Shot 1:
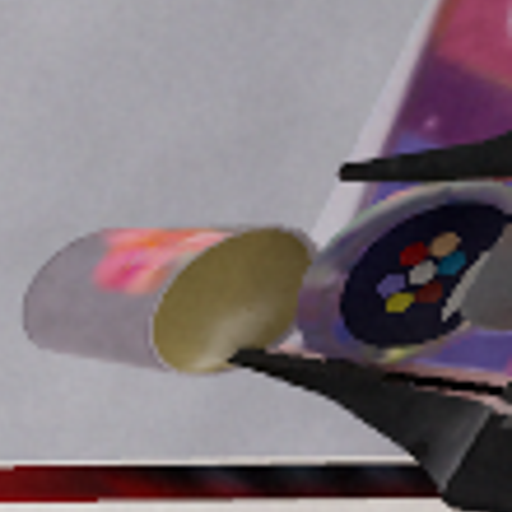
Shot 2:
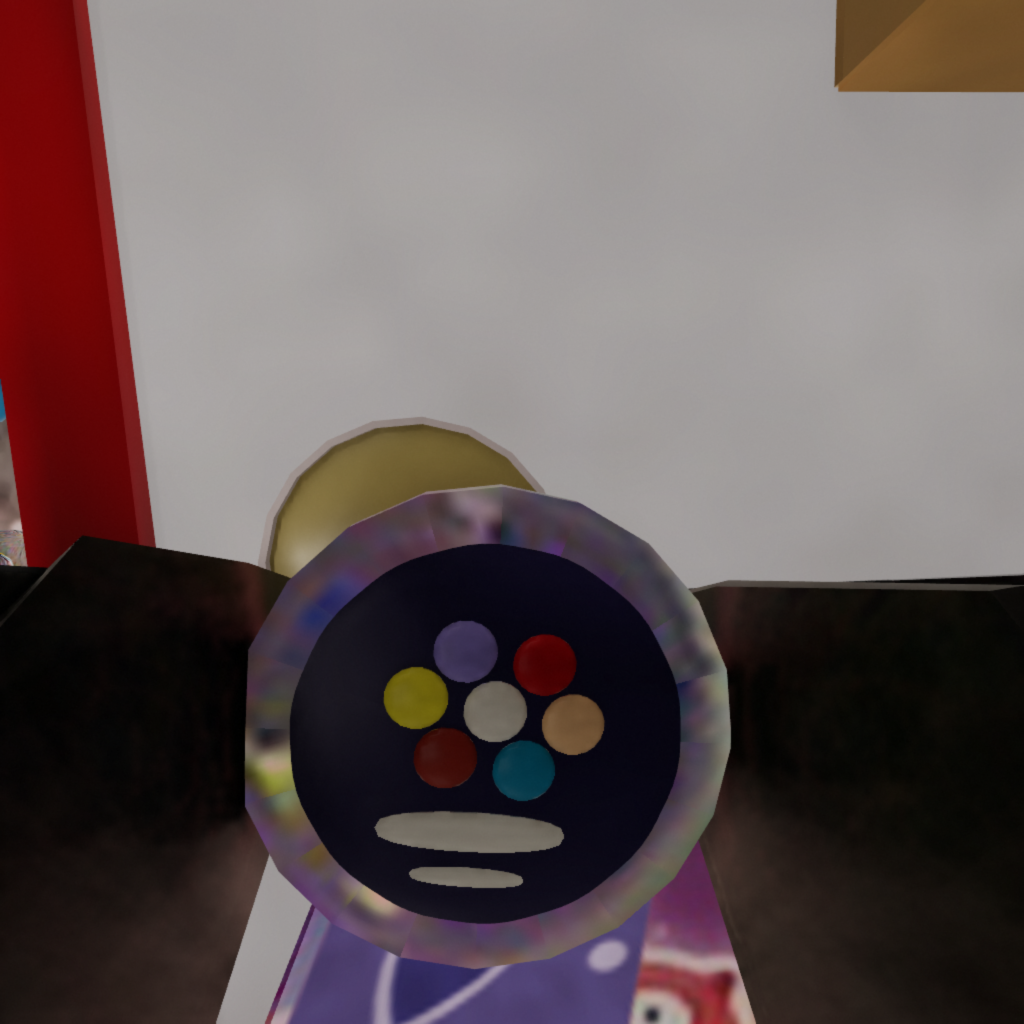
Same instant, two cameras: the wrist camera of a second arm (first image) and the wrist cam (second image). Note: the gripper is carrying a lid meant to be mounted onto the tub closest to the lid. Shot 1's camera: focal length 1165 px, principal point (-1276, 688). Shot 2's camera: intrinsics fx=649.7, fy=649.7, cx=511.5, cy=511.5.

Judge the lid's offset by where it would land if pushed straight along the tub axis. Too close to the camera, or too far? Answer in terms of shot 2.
Too far.
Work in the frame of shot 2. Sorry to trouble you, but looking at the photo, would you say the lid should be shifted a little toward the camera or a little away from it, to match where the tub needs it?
toward
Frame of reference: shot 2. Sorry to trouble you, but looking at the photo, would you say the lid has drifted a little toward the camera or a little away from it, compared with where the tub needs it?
away
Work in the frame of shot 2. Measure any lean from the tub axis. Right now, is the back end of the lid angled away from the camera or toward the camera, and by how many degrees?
Toward the camera, 2 degrees
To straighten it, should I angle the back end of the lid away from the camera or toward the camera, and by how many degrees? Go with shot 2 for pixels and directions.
Away from the camera, 2 degrees
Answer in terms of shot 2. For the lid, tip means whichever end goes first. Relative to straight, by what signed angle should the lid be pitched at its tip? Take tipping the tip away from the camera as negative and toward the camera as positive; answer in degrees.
+2°
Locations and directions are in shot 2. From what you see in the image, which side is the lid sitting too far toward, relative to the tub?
The right
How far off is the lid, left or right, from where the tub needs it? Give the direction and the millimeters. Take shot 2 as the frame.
11.0 mm right
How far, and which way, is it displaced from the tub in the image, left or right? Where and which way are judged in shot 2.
11.0 mm right
